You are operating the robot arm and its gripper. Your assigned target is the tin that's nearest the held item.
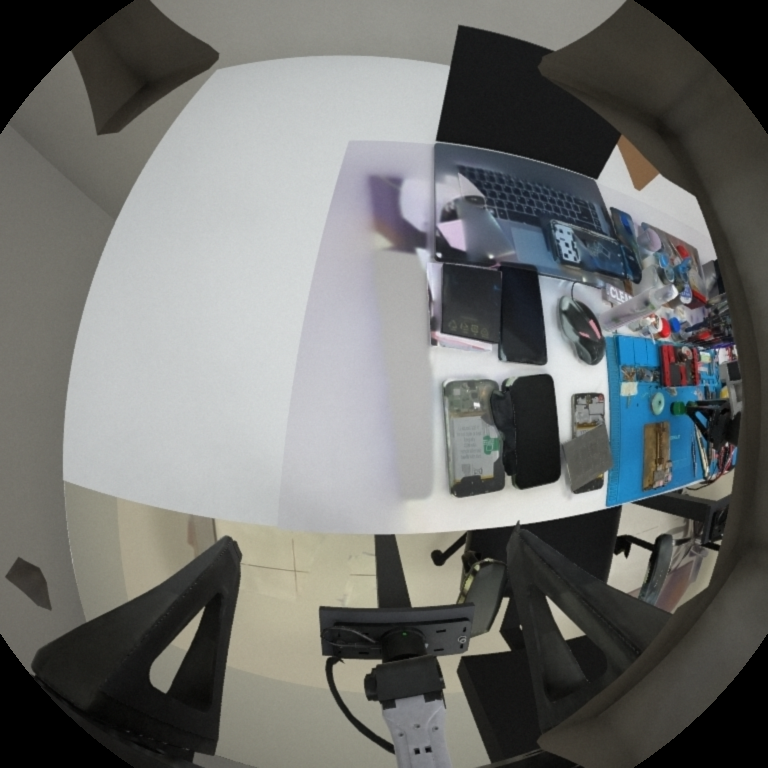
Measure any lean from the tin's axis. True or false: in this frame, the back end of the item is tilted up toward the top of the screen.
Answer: False
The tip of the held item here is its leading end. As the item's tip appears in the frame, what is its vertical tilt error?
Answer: Tip tilted up
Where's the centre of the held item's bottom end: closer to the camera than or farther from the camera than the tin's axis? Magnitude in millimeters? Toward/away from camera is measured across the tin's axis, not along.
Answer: Unclear from this view: somewhere between 1.0 mm farther and 18.0 mm farther. A closer look or another angle would help.
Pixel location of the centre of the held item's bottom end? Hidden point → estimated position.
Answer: (688, 407)
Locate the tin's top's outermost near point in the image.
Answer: (678, 408)
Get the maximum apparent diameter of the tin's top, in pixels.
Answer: 14 px
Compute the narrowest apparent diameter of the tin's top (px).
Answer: 7 px
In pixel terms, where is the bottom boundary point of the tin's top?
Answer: (682, 415)
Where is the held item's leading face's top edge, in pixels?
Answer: (689, 400)
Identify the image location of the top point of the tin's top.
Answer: (681, 401)
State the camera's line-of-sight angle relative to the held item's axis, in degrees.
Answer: 64 degrees
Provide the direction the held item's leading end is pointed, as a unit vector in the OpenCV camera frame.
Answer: [-0.11, -0.22, 0.97]
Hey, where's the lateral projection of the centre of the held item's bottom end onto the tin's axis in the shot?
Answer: (685, 407)
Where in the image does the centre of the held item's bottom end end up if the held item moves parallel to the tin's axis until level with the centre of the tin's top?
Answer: (684, 408)
